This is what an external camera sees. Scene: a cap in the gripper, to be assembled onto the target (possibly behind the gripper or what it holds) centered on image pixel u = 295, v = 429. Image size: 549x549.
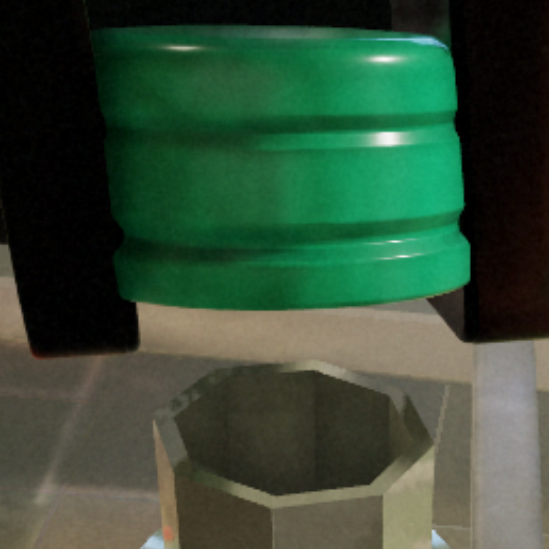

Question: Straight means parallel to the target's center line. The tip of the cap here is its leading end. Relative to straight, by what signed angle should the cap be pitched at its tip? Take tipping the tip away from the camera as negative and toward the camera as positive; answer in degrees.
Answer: -20°
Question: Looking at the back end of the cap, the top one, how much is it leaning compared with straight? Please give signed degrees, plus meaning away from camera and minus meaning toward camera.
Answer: +20°
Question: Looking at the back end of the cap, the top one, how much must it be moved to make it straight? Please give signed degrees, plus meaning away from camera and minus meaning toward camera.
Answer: -20°
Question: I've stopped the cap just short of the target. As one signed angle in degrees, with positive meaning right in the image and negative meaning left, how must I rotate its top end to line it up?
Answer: 4°
